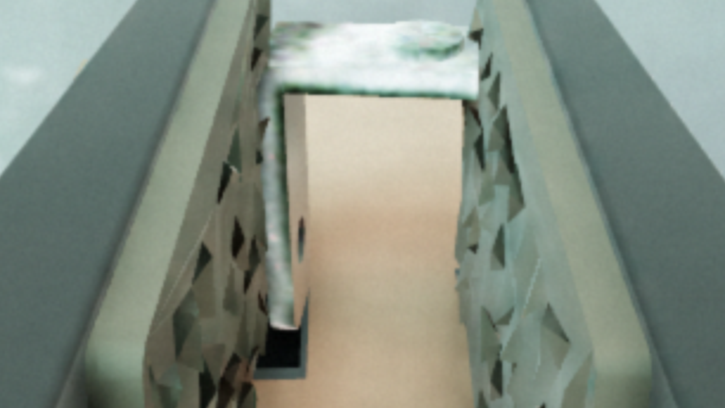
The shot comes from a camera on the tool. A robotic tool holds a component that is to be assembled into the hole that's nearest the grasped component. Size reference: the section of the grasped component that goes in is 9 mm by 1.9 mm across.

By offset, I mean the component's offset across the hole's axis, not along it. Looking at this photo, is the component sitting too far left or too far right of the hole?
It's sitting too far right.

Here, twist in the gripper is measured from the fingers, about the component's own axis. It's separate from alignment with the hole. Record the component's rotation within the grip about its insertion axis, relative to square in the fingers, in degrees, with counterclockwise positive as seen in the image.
-5°

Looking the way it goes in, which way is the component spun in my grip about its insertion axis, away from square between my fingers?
Clockwise

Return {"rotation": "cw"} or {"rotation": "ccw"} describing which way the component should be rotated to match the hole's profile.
{"rotation": "ccw"}

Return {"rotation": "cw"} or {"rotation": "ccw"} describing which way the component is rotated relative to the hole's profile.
{"rotation": "cw"}
